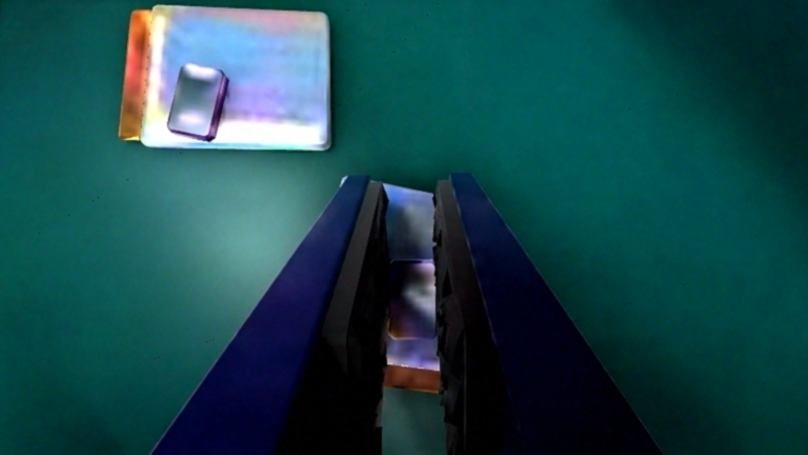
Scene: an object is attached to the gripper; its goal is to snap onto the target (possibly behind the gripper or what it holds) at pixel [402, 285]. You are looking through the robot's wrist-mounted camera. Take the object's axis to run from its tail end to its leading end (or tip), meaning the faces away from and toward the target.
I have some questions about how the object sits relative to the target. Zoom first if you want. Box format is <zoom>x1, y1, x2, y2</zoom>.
<zoom>160, 45, 570, 455</zoom>
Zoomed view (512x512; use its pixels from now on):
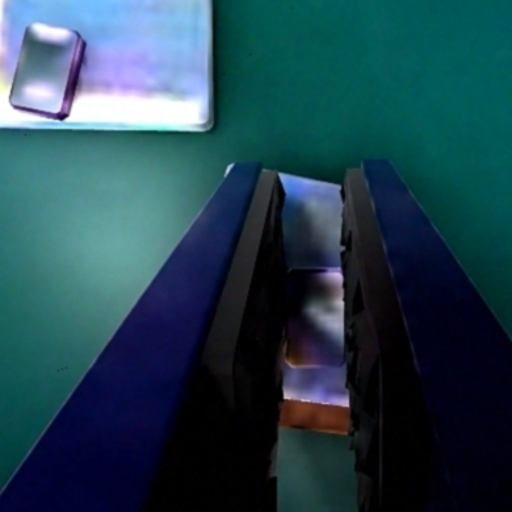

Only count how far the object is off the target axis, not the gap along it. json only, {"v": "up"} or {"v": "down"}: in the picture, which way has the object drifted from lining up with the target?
{"v": "down"}

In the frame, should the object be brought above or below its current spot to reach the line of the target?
Above

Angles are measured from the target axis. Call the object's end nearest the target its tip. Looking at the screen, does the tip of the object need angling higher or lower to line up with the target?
Lower

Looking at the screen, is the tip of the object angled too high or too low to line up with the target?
Too high

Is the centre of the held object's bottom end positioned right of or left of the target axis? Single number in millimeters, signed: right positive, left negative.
+2

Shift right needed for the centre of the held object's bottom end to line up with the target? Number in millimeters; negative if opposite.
-2

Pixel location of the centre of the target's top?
(302, 299)

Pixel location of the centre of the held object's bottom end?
(315, 315)

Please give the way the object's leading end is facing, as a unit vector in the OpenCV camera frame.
[0.02, -0.04, 1.00]

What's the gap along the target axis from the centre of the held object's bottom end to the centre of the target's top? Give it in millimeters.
Can't tell exactly from nearly end-on: probably 1 to 13 mm. A side view would settle it.

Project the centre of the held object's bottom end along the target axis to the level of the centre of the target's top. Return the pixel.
(313, 313)
